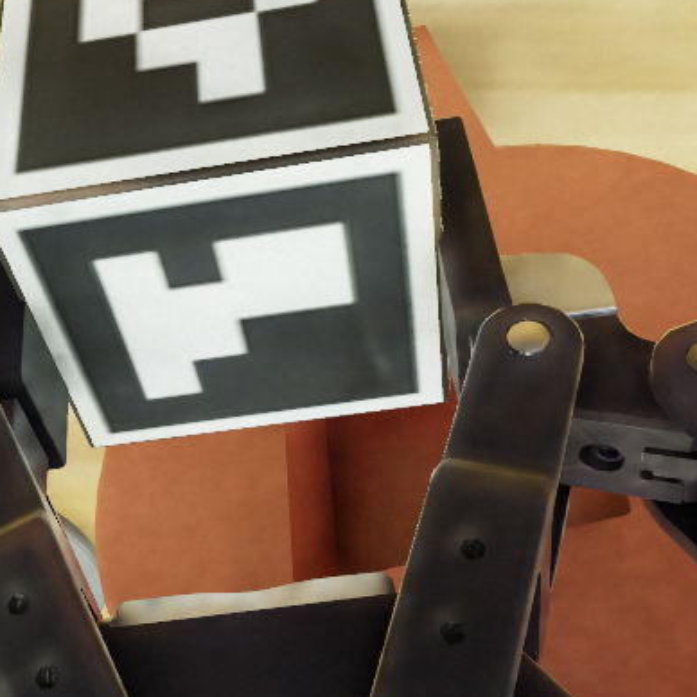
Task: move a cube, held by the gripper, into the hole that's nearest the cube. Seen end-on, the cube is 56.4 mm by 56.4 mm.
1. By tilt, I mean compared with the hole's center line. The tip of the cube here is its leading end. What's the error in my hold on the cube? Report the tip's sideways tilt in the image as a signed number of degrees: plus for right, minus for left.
-12°

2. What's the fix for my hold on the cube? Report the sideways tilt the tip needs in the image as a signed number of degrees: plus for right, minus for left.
12°

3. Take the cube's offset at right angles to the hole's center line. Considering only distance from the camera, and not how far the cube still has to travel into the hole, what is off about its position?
It is too far from the camera

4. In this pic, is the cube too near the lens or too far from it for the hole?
Too far

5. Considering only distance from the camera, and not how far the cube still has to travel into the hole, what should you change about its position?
Move it closer to the camera

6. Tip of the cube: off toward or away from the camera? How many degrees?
Away, 9°

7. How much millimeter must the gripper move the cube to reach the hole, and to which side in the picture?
16.1 mm to the right
